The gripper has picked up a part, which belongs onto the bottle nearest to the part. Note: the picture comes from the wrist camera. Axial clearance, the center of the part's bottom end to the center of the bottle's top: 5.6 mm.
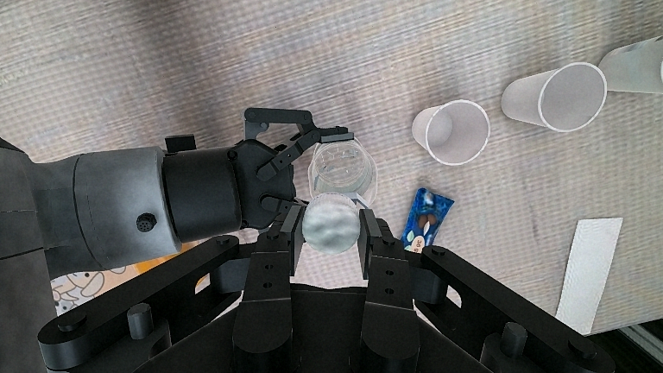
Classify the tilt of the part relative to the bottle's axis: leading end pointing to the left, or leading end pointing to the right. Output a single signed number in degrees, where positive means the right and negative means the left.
1.5
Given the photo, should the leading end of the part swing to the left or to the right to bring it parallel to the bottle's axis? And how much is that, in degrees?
left, 1.5°
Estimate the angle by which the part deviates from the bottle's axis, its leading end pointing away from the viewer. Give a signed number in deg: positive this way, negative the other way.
-0.6
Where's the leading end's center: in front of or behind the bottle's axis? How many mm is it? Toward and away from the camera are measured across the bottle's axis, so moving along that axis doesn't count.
in front, 4.0 mm
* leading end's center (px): (331, 217)
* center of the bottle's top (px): (349, 217)
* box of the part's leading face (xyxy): [305, 191, 358, 240]
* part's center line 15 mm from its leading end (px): (331, 228)
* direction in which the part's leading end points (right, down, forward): [0.02, -0.29, 0.96]
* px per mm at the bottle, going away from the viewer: 1.5
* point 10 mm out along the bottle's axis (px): (351, 224)
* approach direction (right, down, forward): [0.00, -0.28, 0.96]
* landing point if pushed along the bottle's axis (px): (331, 213)
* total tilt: 1.6°
